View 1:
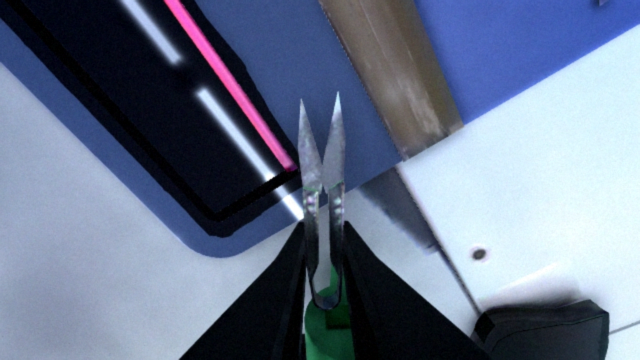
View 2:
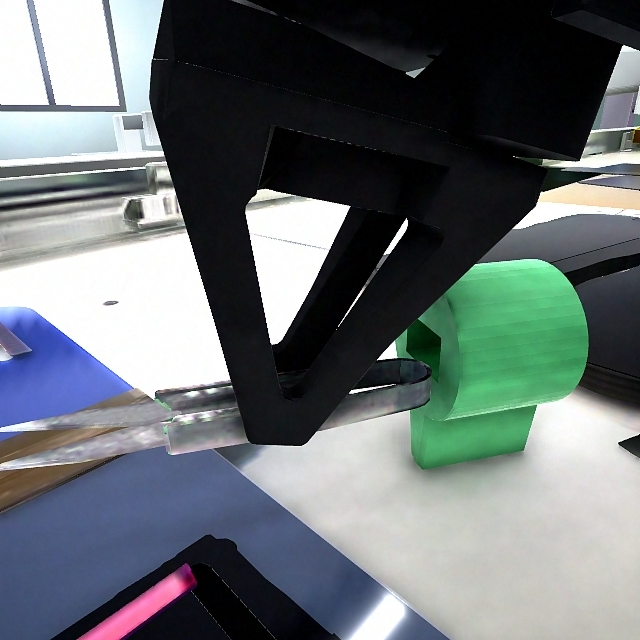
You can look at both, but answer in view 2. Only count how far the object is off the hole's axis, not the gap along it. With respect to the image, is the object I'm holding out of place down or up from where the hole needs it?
down
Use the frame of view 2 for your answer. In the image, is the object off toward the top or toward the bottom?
Bottom
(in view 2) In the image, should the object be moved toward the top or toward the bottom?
Top
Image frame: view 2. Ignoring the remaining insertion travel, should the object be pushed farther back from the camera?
Yes.
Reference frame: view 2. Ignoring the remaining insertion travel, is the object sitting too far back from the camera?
No.
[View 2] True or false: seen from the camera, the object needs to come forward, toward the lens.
False
